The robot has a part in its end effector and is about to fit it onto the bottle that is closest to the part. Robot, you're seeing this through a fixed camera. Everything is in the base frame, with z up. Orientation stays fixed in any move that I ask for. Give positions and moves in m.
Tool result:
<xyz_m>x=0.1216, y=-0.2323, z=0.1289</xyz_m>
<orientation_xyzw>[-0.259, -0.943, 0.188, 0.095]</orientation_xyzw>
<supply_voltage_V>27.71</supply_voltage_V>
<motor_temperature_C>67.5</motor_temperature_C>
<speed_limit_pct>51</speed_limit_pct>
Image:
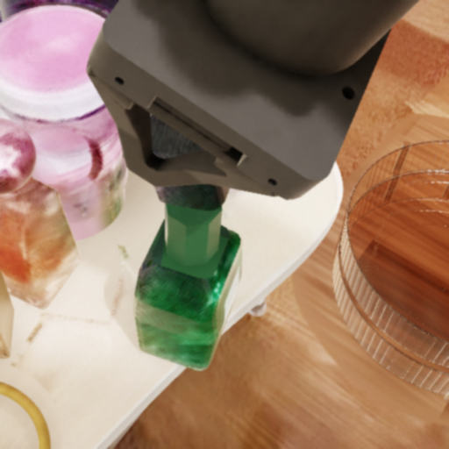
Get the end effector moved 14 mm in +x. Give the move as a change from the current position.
x=0.0140, y=0.0000, z=0.0000
